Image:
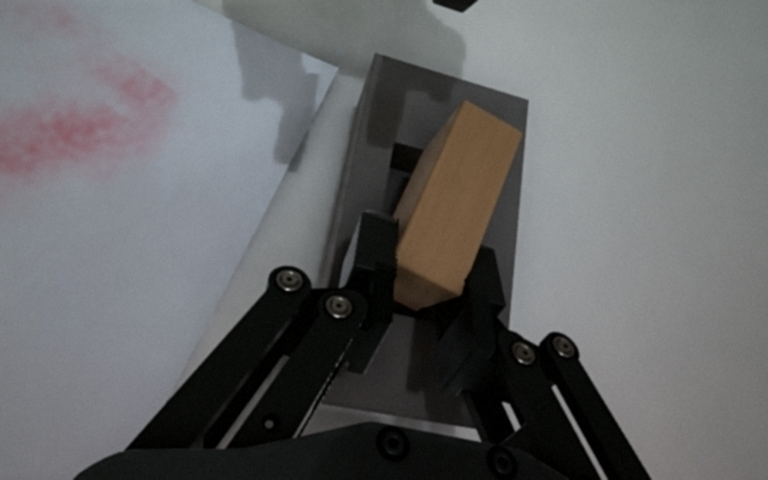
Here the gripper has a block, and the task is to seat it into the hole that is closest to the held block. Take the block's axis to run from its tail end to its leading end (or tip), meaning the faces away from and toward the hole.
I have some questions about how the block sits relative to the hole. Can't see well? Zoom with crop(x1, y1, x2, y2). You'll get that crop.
crop(320, 120, 620, 420)
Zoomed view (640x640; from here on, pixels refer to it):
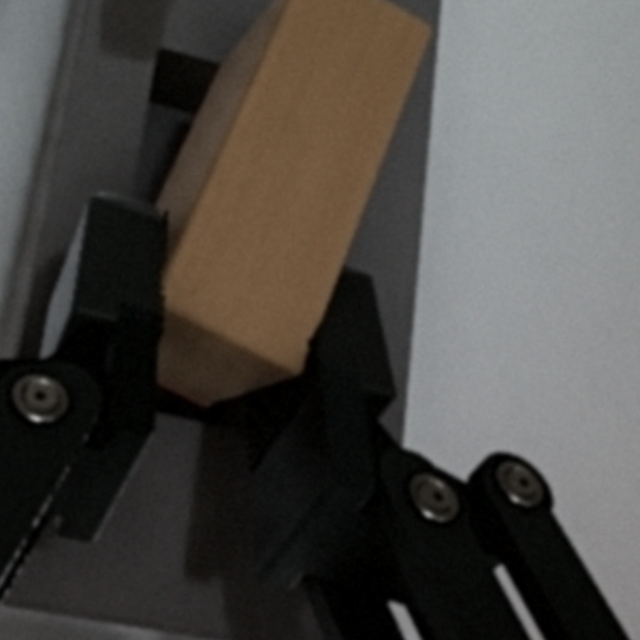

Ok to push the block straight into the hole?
No. Turn the block 14 degrees counterclockwise, as seen from its tail end. Then guide it straight in.

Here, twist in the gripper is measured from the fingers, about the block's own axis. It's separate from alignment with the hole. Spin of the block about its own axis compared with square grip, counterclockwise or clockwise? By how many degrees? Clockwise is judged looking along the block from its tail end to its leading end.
clockwise, 12 degrees
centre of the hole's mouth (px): [207, 232]
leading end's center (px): [213, 228]
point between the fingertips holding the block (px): [208, 257]
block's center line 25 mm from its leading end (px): [288, 165]
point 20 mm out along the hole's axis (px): [259, 184]
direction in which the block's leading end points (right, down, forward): [-0.25, 0.25, 0.94]
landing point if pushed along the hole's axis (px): [210, 230]
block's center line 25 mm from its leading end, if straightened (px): [284, 164]
